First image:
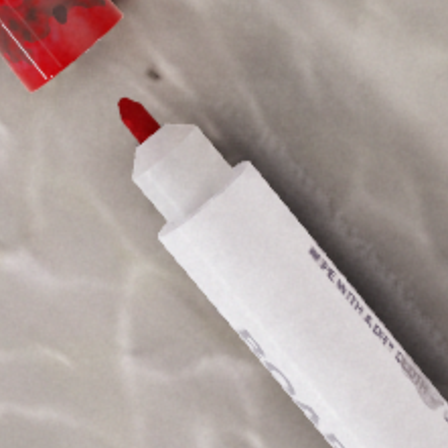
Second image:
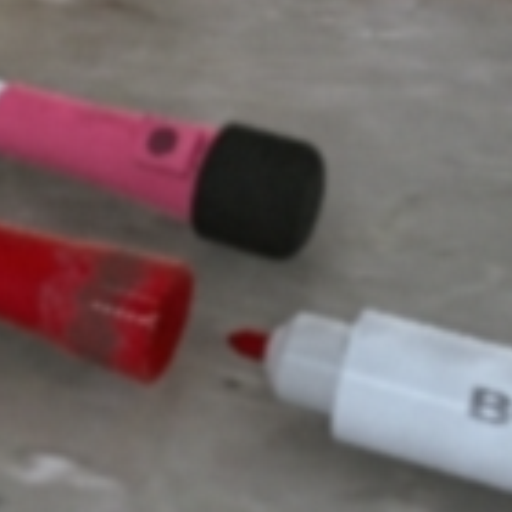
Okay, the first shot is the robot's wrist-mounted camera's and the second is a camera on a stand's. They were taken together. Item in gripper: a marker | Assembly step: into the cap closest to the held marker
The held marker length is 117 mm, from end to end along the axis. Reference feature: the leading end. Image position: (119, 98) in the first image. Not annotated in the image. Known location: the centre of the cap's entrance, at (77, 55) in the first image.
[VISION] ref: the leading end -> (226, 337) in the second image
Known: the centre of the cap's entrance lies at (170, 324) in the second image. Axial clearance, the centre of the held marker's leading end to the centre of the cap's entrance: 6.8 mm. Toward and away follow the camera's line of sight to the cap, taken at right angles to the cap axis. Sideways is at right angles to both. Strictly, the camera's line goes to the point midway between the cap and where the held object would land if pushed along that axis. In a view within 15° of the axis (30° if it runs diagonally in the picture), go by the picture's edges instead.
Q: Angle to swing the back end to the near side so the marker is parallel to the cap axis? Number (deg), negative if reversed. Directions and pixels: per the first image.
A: -2
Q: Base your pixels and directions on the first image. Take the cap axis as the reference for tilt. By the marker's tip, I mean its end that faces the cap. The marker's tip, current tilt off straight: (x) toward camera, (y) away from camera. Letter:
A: y
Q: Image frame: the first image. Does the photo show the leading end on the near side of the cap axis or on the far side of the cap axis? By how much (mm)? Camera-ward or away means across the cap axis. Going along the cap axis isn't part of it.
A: 0.4 mm to the near side
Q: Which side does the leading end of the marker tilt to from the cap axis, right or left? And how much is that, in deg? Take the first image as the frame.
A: 0°
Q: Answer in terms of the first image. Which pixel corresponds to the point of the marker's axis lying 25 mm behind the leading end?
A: (257, 263)
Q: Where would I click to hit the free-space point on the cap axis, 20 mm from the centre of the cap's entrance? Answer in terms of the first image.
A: (188, 188)
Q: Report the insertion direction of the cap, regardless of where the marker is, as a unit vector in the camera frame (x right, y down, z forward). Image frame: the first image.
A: [-0.63, -0.76, -0.16]
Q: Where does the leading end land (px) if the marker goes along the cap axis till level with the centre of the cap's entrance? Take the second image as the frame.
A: (172, 320)
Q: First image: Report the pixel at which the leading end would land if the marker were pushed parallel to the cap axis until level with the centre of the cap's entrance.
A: (81, 52)
